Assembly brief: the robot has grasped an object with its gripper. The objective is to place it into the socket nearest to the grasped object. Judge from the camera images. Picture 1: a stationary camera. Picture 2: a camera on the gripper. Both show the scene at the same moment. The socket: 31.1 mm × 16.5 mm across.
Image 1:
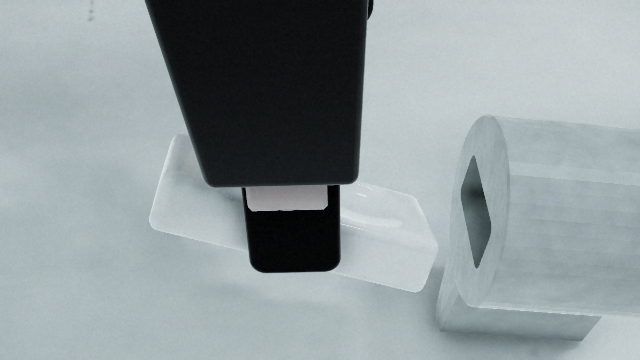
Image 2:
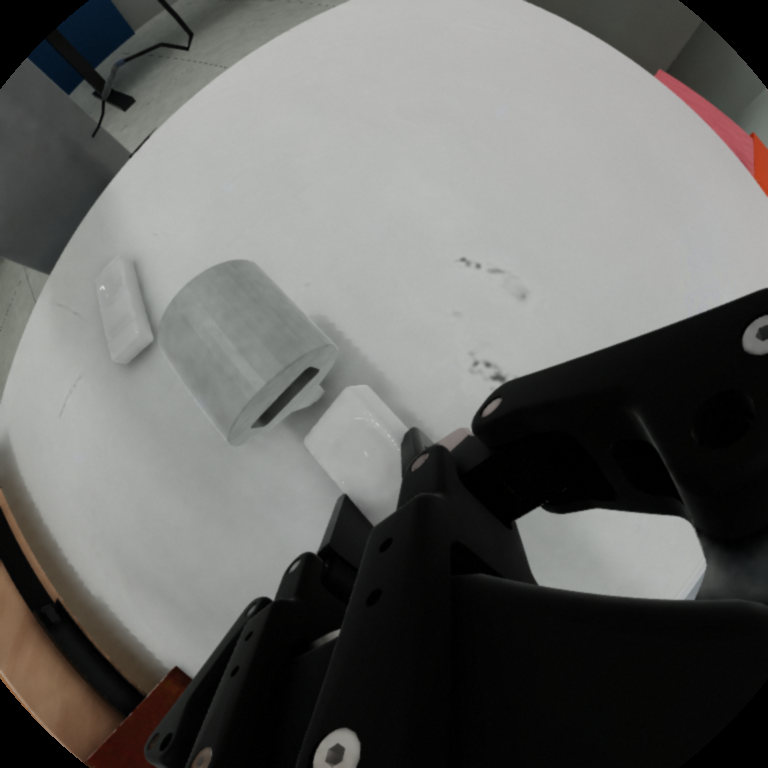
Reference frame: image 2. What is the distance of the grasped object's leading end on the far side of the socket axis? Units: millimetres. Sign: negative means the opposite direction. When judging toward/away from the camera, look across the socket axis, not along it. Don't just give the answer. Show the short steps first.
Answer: Image 2: leading end at [332, 411], socket at [285, 398]
Image 1: leading end at [420, 243], socket at [474, 209]
Let g be the gap along the axis, d the offset away from image 2's camera, and s the offset to the right in image 2
s ≈ 9.4 mm
In image 2 it looks 15.0 mm out along the axis: 0.97 g + 0.24 d - 0.01 s = 15.0
In image 1 it looks 10.3 mm across the axis (down is positive): 0.57 d + 0.82 s = 10.3
Solving: g = 14.4 mm, d = 4.5 mm
Final answer: 4.5
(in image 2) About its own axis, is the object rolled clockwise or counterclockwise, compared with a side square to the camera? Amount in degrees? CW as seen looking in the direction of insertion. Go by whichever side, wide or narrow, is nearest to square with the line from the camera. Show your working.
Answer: Across its leading end, its midline runs from [311, 437] to [356, 382]
Square to the camera, that would run from [302, 437] to [362, 385]
So it's rolled about 29° counterclockwise
Final answer: 29 degrees counterclockwise
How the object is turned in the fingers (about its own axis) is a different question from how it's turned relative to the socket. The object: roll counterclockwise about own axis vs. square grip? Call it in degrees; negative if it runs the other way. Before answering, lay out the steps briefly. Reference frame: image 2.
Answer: Across its leading end, its midline runs from [311, 437] to [356, 382]
Square in the fingers, that would run from [306, 438] to [359, 383]
So it's rolled about 12° counterclockwise
Final answer: 12
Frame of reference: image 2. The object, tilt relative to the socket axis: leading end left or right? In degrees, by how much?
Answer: 3 degrees right
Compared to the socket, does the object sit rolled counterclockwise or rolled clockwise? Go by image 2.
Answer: Counterclockwise
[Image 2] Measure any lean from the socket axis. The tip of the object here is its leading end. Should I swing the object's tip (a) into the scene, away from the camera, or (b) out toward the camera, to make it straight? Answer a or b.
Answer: b
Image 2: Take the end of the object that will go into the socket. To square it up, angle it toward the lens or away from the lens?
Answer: Toward the lens
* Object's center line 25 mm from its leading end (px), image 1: [333, 221]
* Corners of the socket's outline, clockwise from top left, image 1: [473, 150], [493, 230], [476, 273], [459, 192]
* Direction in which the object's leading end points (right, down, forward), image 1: [0.94, 0.26, 0.21]
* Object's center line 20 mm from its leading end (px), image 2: [367, 452]
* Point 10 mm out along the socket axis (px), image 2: [303, 419]
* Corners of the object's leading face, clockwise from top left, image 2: [345, 383], [366, 382], [322, 434], [299, 440]
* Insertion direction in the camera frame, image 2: [-0.70, -0.71, 0.07]
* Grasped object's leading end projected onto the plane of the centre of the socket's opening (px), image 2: [306, 383]
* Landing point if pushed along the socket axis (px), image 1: [473, 248]
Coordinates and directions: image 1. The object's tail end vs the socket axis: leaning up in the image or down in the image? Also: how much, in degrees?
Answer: 10 degrees up
